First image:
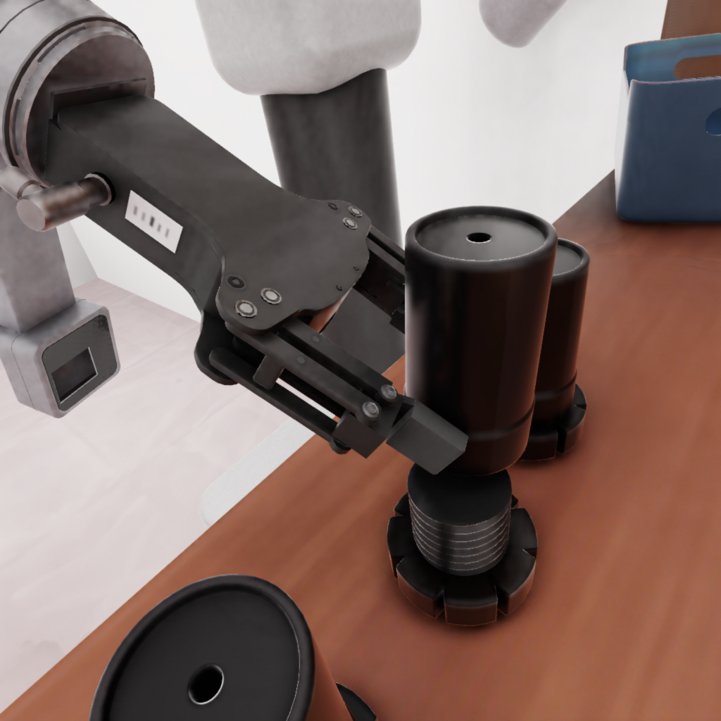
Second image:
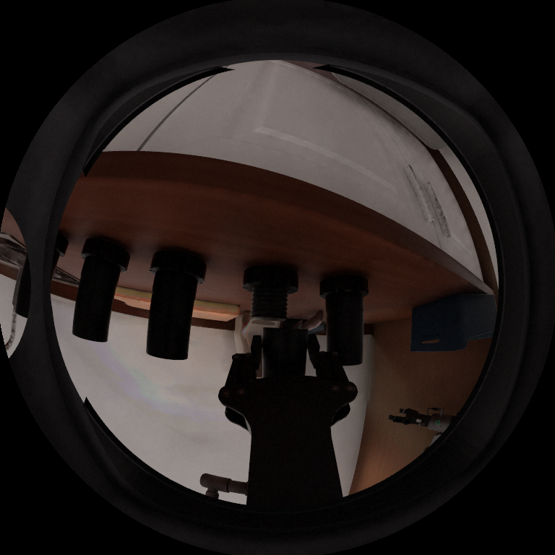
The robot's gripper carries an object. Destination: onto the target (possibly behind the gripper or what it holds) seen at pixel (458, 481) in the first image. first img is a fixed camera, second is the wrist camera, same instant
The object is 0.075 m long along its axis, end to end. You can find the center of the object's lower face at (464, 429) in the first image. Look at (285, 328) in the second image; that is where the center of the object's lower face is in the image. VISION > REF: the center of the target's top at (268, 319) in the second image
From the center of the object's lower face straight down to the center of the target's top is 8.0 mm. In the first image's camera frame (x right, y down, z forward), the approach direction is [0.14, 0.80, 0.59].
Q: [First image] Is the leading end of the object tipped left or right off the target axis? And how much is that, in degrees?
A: Left, 3°
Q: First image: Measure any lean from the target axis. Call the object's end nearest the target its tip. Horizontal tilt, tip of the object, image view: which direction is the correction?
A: Right
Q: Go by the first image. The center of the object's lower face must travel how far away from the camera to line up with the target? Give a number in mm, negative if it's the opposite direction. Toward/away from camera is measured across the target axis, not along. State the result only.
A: -16.9
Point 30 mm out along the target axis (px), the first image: (456, 417)
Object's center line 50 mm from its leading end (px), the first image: (473, 310)
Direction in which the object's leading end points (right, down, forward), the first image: [0.08, 0.79, 0.60]
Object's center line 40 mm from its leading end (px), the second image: (284, 369)
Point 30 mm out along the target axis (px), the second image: (266, 350)
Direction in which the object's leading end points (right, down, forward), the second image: [0.04, -0.97, 0.25]
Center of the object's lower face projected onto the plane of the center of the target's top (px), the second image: (285, 319)
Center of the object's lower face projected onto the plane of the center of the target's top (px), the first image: (465, 444)
